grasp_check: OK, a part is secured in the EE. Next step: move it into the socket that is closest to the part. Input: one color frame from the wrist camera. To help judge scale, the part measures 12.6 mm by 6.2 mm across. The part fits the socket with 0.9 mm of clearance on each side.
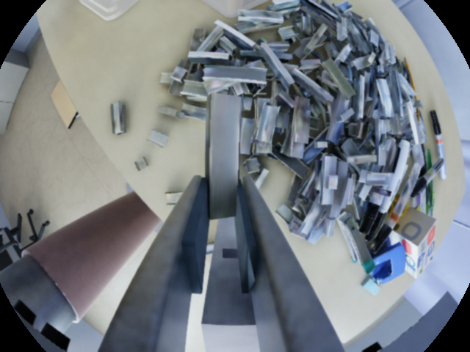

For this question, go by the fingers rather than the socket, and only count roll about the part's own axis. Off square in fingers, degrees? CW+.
-23°

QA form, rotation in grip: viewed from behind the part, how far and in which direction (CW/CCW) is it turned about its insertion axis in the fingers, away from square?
23° CCW

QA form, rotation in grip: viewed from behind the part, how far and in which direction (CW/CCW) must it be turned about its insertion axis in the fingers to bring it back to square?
23° CW

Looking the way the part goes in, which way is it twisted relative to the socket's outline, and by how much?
Counterclockwise, 26°

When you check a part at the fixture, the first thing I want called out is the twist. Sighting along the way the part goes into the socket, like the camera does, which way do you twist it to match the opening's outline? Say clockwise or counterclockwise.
clockwise

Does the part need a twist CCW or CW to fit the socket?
It needs a 26° twist CW.

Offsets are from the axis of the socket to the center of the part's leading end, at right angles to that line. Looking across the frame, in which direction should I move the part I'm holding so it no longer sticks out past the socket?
To the right.

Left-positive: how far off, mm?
8 mm
